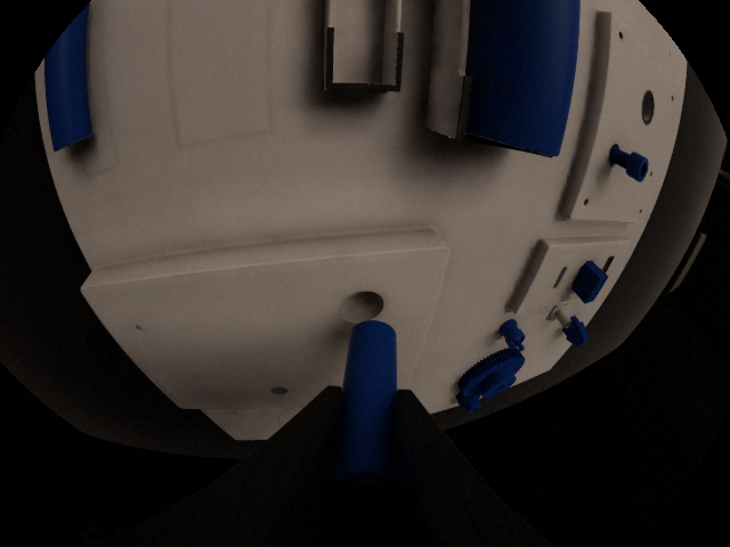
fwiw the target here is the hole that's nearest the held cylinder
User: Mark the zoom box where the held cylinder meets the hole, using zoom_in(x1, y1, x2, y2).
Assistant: zoom_in(240, 277, 510, 547)
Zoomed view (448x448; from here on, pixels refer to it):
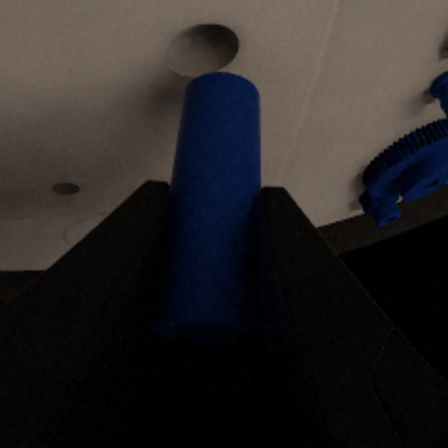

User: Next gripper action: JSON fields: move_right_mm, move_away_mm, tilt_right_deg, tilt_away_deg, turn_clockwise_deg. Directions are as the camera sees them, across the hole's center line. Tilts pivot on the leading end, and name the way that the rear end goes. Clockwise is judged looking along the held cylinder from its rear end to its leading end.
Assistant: {"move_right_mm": -1.3, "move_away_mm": -2.2, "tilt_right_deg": 15, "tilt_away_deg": 8, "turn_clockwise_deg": 0}
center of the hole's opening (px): [202, 52]
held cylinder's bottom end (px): [221, 97]
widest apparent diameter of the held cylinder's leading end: 76 px
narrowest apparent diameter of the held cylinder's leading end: 51 px
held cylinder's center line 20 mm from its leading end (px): [216, 177]
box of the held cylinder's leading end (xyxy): [184, 70, 259, 121]
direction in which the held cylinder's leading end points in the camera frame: [0.07, -0.56, 0.82]
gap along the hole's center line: 0.0121 m
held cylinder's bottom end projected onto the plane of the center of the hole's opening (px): [209, 56]
